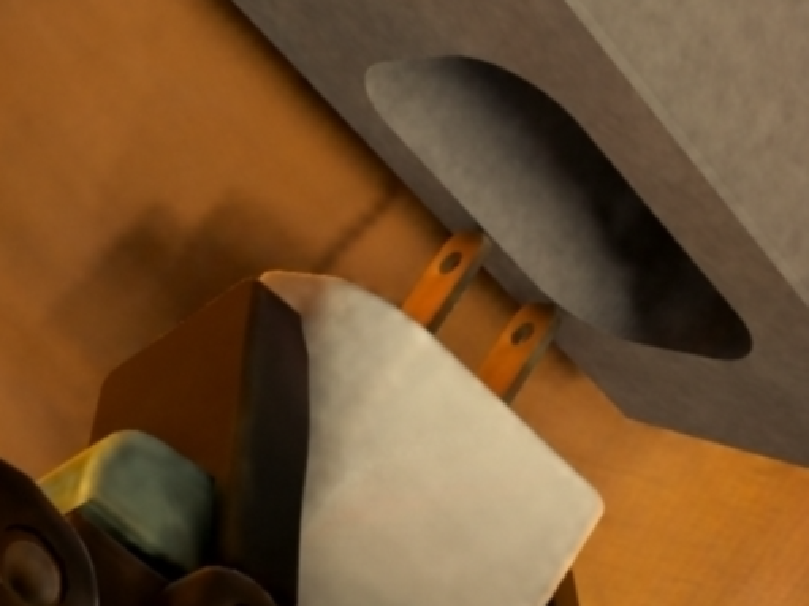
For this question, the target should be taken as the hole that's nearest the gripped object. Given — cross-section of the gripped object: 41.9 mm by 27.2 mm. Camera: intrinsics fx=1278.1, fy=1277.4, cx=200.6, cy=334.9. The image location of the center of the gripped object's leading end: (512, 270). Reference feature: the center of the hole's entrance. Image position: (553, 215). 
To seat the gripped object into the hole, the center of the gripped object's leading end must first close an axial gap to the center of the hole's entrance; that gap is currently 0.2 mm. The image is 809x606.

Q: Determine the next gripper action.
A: Swing the gripped object's back end 2° to the left, pivoting on its leading end. Move the gripped object 18.7 mm nearer to the camera. Then push it straight in.

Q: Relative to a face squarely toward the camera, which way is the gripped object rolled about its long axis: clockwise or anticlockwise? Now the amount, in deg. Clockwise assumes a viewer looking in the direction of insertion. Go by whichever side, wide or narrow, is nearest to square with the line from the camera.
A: 34° clockwise

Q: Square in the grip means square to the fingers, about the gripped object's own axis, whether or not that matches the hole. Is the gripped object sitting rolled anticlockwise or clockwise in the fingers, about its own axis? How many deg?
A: 2° anticlockwise
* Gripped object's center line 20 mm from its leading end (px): (412, 420)
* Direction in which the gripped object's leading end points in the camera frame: [0.57, -0.80, 0.19]
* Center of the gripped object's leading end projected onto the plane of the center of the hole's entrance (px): (513, 269)
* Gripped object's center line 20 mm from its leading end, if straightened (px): (406, 417)
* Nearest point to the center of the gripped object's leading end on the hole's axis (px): (552, 217)
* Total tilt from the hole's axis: 3°
